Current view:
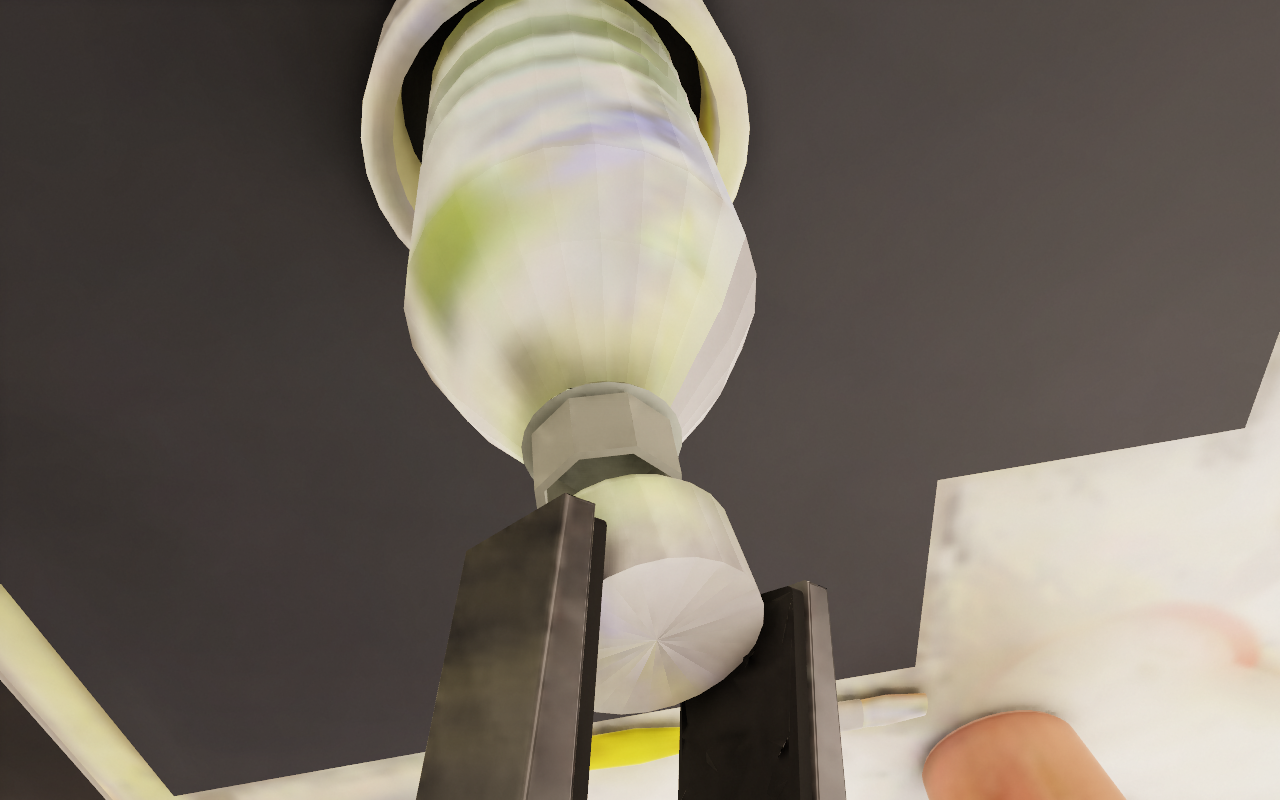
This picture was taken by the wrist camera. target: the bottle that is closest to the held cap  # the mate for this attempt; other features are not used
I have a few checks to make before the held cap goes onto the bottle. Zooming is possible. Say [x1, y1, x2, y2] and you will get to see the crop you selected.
[350, 270, 770, 690]
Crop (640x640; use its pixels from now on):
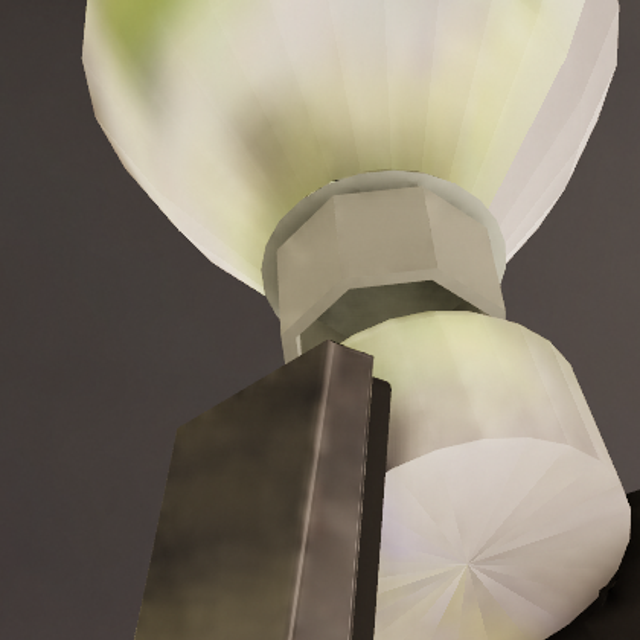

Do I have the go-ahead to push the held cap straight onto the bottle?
Not yet. Tilt the held cap's rear end 8° left, pivoting on its leading end. Shift the held cap 1 mm left and 5 mm away from the camera. Then slide it straight on.

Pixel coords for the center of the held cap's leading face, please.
(418, 423)

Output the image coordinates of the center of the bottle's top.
(395, 356)

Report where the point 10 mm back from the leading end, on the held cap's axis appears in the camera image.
(447, 506)

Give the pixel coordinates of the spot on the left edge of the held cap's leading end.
(264, 462)

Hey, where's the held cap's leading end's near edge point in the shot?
(402, 307)

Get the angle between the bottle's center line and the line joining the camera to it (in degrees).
45

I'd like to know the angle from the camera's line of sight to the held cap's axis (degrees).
47

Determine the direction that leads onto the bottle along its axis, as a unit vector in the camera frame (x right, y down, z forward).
[-0.12, -0.62, 0.78]

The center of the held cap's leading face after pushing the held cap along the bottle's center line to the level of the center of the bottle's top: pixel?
(402, 315)

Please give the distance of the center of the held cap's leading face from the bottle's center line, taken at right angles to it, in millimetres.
5
